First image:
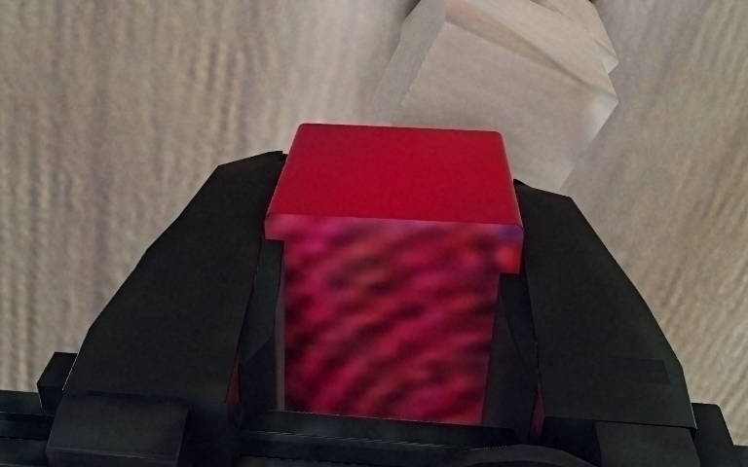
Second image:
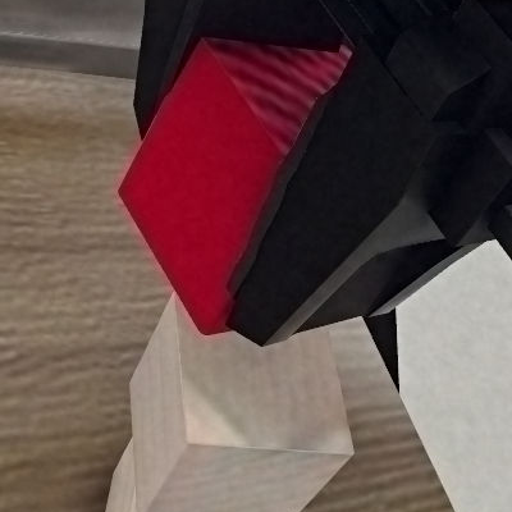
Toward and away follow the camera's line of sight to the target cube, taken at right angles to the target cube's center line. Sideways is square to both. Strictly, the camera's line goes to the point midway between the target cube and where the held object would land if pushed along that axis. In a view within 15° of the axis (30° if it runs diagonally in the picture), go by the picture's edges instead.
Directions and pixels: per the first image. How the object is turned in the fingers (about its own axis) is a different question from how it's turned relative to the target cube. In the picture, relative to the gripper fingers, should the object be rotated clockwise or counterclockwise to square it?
It should be rotated clockwise.

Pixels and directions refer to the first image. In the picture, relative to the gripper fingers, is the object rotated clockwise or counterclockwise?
It's rotated counterclockwise.

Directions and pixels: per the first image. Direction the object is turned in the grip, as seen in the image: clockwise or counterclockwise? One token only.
counterclockwise

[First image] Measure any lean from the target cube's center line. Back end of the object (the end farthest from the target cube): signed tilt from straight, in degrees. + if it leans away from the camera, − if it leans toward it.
-6°

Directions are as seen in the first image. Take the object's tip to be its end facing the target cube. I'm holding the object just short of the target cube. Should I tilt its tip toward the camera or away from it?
Toward the camera.

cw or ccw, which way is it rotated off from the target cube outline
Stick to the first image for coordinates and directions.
ccw

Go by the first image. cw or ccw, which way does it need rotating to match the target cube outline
cw

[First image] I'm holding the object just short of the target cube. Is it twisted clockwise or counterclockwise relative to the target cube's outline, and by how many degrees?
Counterclockwise, 23 degrees.

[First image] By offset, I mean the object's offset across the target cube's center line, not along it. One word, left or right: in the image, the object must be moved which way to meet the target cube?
right

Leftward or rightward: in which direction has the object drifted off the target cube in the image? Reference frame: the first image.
Leftward

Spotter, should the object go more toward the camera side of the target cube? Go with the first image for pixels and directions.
Yes

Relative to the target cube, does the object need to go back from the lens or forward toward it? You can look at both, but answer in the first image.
Forward toward the lens, 3.9 mm.
